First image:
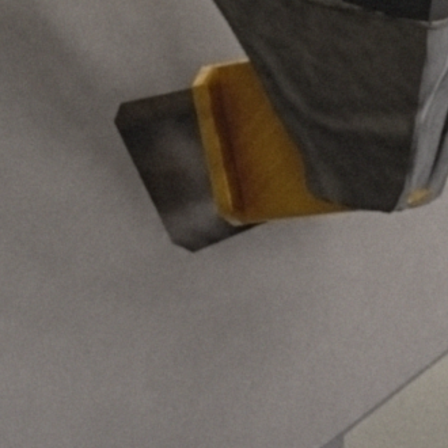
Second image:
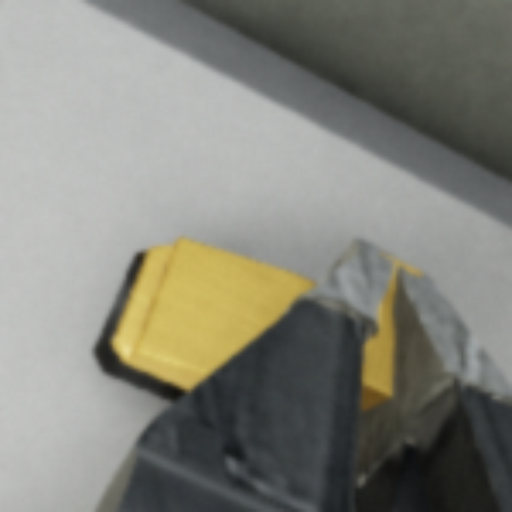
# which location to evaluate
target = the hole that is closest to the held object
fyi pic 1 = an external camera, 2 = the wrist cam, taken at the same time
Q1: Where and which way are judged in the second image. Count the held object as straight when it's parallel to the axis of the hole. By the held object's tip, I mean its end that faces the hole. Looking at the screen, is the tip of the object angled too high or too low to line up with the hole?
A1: Too low
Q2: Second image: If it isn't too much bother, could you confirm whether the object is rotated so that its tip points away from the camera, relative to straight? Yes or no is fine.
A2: No
